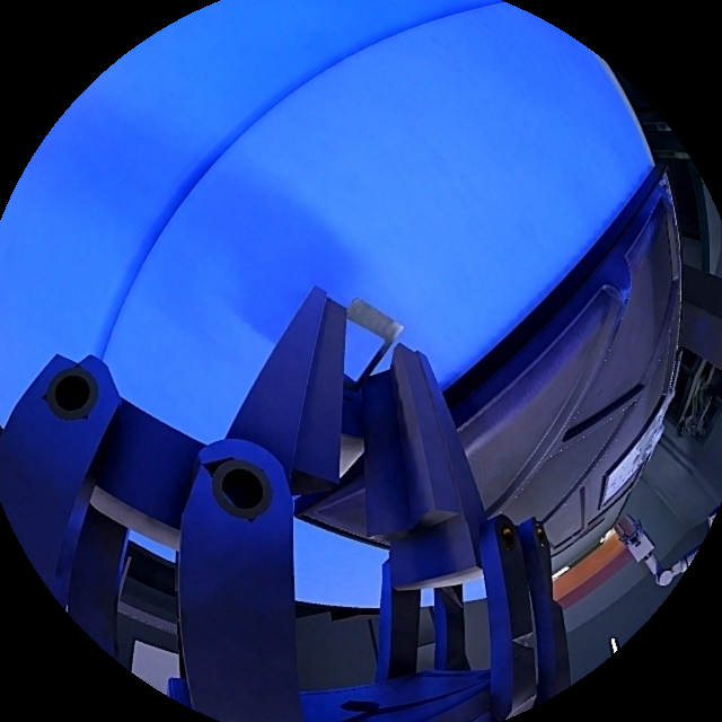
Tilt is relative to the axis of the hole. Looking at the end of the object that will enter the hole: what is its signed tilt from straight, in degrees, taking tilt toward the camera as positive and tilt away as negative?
3.0°
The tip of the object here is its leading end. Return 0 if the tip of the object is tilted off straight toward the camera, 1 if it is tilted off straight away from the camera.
0
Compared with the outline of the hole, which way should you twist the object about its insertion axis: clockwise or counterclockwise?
Twist it clockwise.
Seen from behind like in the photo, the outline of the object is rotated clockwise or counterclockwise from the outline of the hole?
counterclockwise
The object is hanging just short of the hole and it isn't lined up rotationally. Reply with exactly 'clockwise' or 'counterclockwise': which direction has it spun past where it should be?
counterclockwise
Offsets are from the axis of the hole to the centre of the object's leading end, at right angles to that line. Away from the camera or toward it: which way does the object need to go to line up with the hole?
toward
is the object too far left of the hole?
no
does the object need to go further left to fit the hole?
yes
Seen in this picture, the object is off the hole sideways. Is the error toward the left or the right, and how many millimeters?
Toward the right, 2.0 mm
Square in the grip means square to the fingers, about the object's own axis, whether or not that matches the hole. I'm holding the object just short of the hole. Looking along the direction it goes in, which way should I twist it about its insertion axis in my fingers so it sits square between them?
Clockwise
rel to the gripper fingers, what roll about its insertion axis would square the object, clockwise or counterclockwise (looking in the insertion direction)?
clockwise
